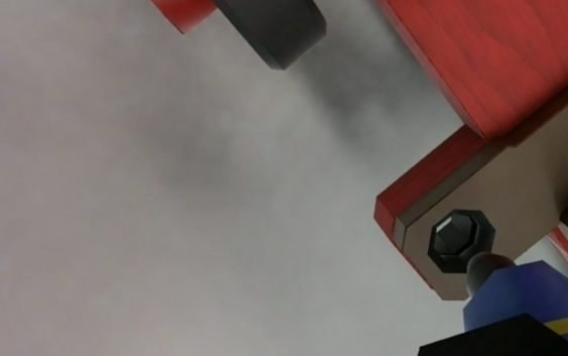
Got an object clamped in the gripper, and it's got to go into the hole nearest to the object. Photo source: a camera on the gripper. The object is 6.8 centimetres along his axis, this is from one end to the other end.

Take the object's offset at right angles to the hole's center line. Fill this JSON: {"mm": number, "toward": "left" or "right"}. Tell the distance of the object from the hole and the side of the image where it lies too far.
{"mm": 5.1, "toward": "left"}
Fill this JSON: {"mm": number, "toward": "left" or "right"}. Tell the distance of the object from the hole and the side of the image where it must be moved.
{"mm": 5.1, "toward": "right"}
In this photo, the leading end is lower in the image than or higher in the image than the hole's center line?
Higher
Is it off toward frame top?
Yes
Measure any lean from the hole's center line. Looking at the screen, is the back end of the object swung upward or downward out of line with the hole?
downward
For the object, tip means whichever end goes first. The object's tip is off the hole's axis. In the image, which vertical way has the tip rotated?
Up
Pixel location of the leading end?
[481, 265]
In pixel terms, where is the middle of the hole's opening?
[461, 242]
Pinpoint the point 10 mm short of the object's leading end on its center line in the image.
[505, 296]
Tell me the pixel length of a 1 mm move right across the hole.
5.5
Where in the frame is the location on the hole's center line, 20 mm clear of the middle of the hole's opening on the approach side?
[504, 291]
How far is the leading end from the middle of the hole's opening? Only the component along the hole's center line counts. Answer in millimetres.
23.6 mm
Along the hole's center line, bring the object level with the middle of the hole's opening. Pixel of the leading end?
[432, 208]
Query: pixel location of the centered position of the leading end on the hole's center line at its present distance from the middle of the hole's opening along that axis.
[513, 301]
